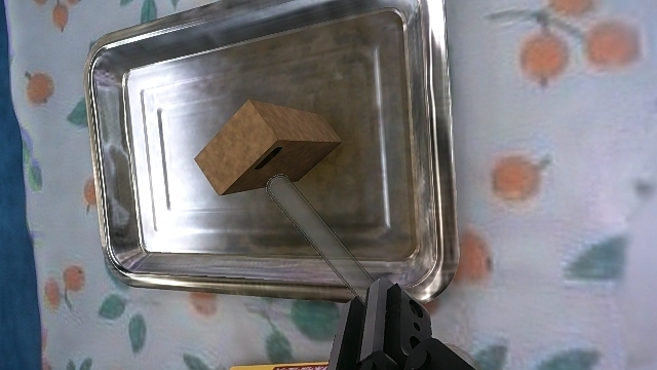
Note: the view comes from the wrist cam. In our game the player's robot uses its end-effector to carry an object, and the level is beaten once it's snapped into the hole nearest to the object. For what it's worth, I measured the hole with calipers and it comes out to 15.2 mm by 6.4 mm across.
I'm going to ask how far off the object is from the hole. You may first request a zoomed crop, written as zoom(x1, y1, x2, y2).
zoom(200, 100, 350, 250)
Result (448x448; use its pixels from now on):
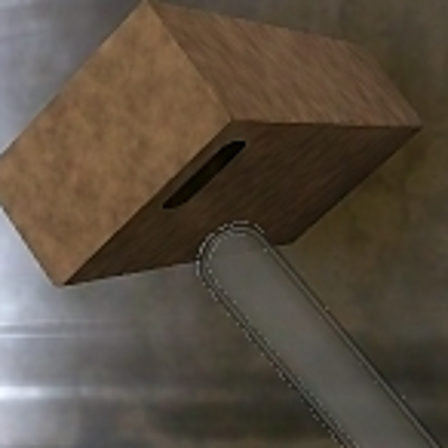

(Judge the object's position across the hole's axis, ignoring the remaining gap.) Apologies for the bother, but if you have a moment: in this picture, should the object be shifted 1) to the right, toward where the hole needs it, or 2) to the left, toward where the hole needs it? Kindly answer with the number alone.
1

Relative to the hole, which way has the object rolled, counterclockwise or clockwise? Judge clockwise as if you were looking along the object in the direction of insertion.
clockwise
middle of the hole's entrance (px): (204, 175)
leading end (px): (213, 233)
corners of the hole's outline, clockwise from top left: (157, 209), (228, 141), (251, 141), (182, 207)
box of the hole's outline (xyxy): [157, 141, 251, 209]
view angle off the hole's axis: 72 degrees
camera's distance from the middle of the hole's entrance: 15.2 cm
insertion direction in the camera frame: [-0.58, -0.80, 0.16]
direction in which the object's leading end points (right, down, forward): [-0.65, -0.75, 0.13]
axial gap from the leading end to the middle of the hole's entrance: 8 mm
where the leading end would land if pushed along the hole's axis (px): (180, 187)
